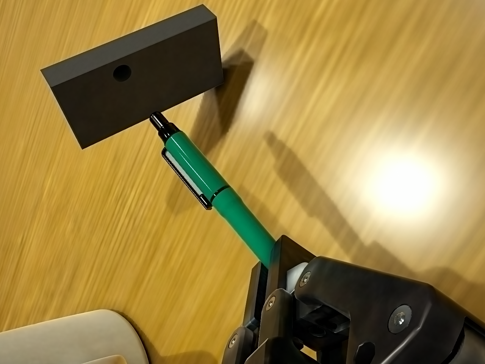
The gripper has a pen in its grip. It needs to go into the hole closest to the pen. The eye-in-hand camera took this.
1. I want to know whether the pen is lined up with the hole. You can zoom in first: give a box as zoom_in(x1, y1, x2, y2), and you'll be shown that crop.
zoom_in(70, 40, 200, 170)
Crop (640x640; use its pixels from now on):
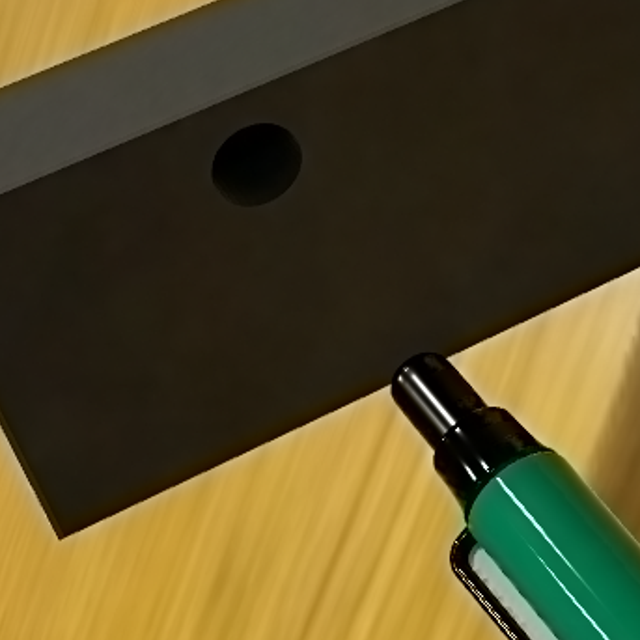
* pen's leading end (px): (412, 370)
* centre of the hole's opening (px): (257, 165)
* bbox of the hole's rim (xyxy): [211, 123, 301, 206]
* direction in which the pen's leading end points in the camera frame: [-0.62, -0.70, 0.36]
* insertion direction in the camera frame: [-0.54, -0.66, 0.52]
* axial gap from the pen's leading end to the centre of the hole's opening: 29.8 mm
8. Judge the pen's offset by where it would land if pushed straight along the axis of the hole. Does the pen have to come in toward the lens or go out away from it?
in
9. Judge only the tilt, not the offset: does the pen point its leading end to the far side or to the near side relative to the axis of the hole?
near side
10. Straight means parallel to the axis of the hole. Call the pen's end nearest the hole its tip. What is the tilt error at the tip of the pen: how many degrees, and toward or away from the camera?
10° toward the camera
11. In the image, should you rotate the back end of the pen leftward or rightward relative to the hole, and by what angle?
Leftward, 3°
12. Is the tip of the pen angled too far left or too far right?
Too far left
